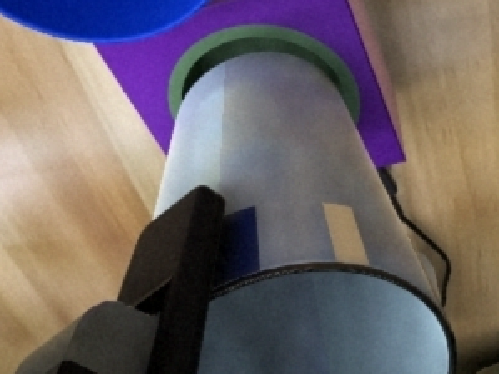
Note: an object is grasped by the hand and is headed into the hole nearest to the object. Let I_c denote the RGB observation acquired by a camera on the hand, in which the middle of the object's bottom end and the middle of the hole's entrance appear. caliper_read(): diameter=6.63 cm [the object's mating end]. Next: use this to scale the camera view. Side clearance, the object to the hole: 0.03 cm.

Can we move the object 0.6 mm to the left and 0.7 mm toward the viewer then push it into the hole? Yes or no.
No. Tilt the object's rear end 10° to the left and 12° away from the viewer, pivoting on its leading end. Then make that move, and push it straight in.

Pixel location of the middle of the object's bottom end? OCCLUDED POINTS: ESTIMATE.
(262, 123)

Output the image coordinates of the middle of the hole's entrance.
(264, 106)

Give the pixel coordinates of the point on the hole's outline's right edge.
(344, 119)

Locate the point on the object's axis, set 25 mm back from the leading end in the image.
(267, 165)

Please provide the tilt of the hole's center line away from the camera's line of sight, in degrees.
42°

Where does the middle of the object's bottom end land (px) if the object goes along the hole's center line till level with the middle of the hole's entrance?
(265, 107)

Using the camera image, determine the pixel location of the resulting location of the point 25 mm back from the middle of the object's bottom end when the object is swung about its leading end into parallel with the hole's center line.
(252, 175)
